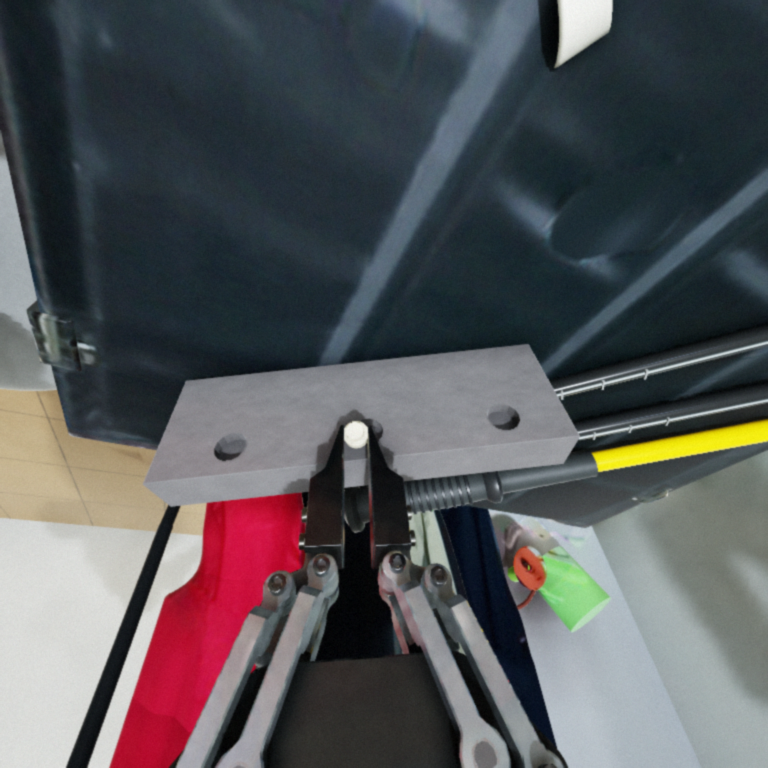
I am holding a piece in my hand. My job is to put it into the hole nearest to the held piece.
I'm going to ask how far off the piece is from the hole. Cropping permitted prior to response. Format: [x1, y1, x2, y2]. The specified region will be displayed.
[310, 400, 410, 500]
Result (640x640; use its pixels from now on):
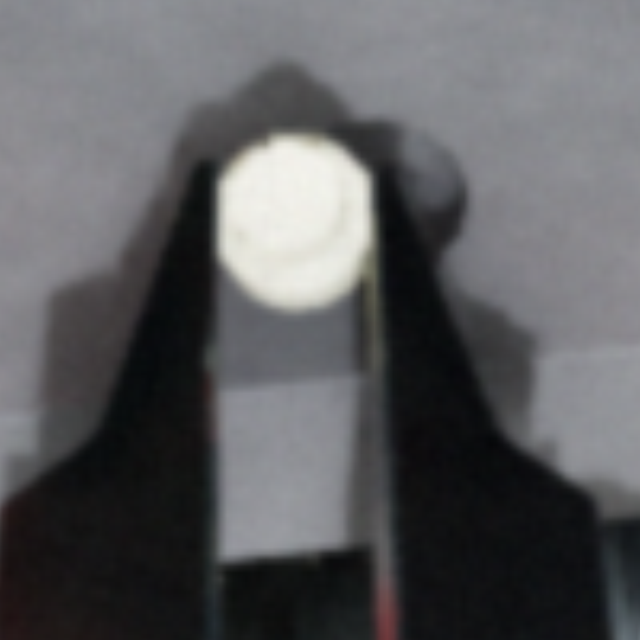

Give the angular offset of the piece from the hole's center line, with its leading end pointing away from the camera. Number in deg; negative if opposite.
19

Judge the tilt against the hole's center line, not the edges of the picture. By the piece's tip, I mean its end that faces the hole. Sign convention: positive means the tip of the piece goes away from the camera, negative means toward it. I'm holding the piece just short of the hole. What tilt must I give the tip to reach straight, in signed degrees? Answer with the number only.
-19

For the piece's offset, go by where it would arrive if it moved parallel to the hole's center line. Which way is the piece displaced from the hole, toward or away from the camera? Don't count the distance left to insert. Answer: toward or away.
toward

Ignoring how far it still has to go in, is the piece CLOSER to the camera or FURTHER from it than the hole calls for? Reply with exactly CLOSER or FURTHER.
CLOSER
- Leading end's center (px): [301, 233]
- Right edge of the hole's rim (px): [466, 180]
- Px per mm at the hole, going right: 12.9
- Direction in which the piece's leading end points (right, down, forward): [0.04, 0.40, 0.92]
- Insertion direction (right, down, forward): [0.07, 0.67, 0.74]
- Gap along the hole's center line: 4.2 mm
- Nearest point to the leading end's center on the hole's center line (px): [359, 170]
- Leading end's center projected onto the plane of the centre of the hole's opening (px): [308, 264]
